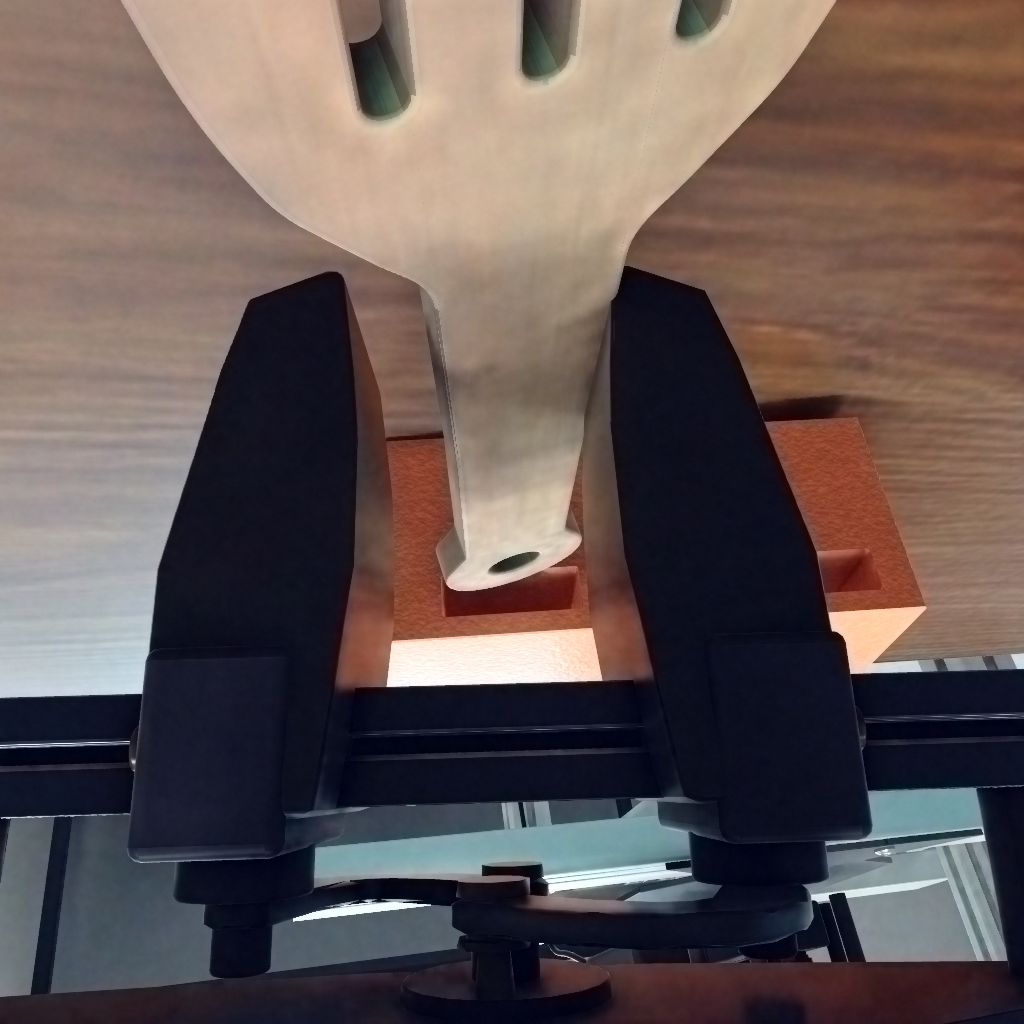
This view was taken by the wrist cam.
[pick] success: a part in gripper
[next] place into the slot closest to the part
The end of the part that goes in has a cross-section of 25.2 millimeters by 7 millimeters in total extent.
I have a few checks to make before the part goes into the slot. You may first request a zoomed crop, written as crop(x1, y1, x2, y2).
crop(320, 150, 870, 700)
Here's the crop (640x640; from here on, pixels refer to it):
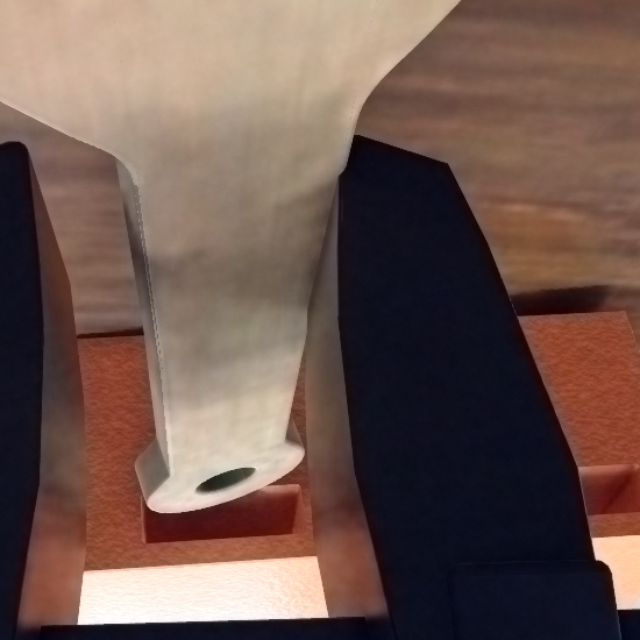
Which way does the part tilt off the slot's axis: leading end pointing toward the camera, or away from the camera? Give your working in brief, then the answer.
Leading end at (218, 483)
50 mm back along its center line: (223, 365)
If it were straight, that would be at (226, 288)
The difference has a component of 71.2 px toward the camera
At about 6.71 px/mm, that's 71.2 / 6.71 = 10.6 mm
Its tail end leans asin(10.6 / 50) = 12° that way, so its leading end points away from the camera
Final answer: Away
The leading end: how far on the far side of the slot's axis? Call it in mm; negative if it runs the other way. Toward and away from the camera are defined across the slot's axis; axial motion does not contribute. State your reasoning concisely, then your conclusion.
Leading end at (218, 483), slot at (223, 513)
Gap along the axis ≈ 7.4 mm
Pushed straight in, it lands at (218, 503)
Its miss has a component of 9.1 px away from the camera
Scale that way ≈ 5.28 px/mm
Offset = 9.1 / 5.28 = 1.7 mm
Final answer: 1.7
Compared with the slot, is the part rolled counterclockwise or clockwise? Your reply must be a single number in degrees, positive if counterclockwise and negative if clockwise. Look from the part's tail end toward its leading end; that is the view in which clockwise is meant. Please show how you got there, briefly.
Across its leading end, its midline runs from (184, 494) to (253, 472)
Matched to the slot, that would run from (182, 485) to (255, 480)
So it's rolled about 14° counterclockwise
Final answer: 14
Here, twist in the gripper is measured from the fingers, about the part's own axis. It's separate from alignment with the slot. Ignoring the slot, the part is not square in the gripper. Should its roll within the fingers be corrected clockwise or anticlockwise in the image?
Clockwise
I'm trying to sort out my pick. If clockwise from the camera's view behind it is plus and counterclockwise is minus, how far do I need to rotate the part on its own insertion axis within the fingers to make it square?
17°
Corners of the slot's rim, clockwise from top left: (140, 493), (300, 483), (307, 533), (142, 543)
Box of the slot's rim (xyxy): [140, 483, 307, 543]
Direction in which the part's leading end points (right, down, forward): [-0.01, 0.33, 0.94]
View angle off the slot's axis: 27 deg
